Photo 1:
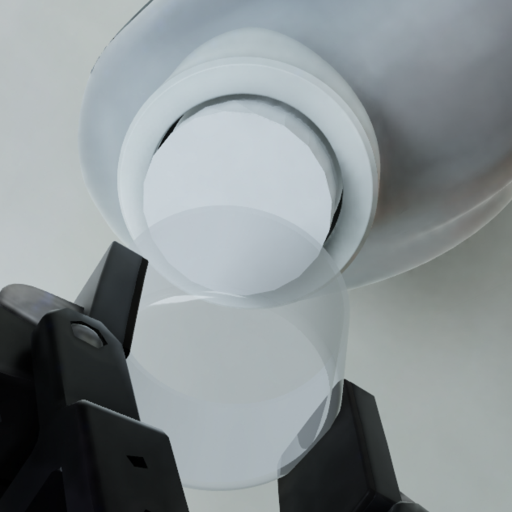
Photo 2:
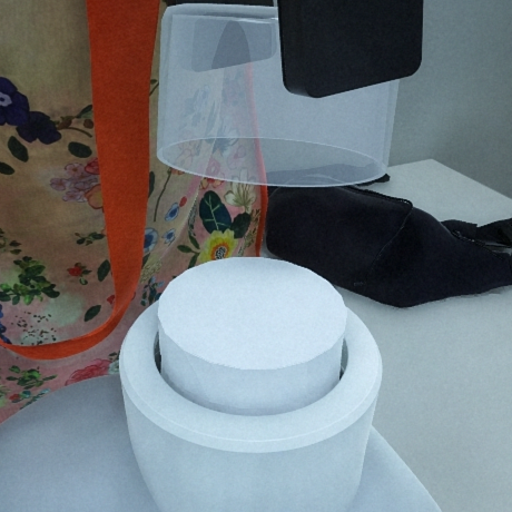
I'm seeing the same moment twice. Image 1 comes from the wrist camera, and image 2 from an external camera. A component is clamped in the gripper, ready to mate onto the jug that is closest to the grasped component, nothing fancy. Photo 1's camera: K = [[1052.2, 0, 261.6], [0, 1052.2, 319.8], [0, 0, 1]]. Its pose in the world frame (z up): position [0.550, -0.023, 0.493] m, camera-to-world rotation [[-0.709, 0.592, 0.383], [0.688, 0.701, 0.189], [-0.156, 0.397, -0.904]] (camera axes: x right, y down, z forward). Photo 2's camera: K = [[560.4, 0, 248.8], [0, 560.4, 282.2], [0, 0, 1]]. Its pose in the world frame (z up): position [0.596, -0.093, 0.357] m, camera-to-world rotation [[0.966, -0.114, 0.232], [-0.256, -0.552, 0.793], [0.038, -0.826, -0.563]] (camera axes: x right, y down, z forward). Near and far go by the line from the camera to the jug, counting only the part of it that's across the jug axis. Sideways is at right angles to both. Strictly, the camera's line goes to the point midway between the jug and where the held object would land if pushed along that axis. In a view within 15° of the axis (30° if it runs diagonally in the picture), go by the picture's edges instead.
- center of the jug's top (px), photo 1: (236, 206)
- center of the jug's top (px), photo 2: (252, 304)
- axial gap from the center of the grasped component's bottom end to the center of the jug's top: 27.8 mm
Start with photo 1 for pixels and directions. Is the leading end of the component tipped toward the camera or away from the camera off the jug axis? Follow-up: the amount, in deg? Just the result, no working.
7° toward
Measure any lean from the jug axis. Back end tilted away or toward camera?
away
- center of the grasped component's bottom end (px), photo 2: (271, 159)
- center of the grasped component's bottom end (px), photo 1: (228, 312)
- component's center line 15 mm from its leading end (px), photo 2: (277, 80)
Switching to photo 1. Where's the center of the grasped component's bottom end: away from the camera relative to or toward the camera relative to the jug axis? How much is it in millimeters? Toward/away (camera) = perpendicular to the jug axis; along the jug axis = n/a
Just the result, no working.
9.0 mm away
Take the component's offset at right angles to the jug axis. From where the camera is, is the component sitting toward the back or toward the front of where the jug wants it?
back
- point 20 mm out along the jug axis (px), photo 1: (217, 238)
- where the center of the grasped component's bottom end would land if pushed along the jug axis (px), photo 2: (264, 273)
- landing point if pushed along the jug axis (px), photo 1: (252, 260)
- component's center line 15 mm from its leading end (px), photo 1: (218, 358)
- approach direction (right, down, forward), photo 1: [0.16, -0.40, 0.90]
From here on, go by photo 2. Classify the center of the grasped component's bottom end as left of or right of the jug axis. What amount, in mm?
2.2 mm right
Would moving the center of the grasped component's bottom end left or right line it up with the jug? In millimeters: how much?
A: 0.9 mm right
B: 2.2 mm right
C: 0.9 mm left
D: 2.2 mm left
D
